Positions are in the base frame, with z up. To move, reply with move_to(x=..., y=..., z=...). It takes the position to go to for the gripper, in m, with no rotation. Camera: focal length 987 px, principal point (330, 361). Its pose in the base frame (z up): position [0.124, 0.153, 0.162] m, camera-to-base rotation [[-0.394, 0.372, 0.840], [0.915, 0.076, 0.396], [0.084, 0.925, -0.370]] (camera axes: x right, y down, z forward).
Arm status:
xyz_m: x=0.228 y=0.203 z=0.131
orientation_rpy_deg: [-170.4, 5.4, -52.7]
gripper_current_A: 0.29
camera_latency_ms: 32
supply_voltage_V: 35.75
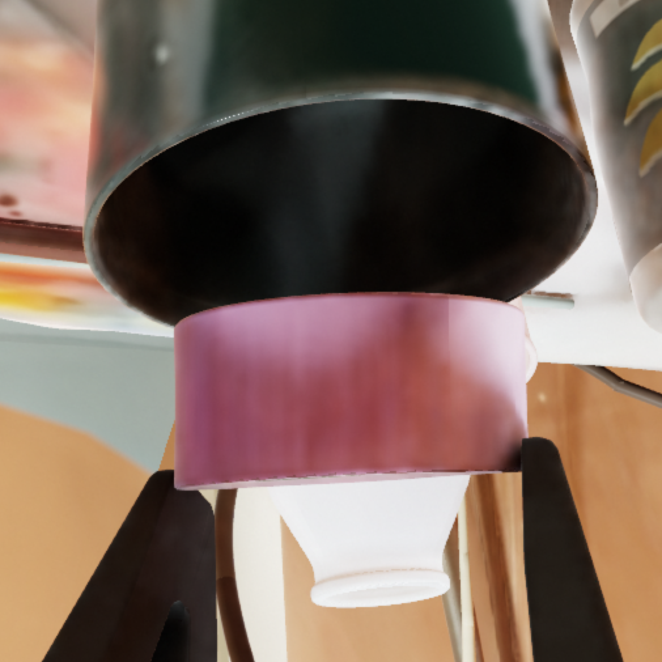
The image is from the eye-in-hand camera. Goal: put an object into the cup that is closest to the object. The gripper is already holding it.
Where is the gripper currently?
x=0.228 y=0.203 z=0.131
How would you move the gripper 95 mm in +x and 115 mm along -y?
move_to(x=0.323, y=0.088, z=0.131)
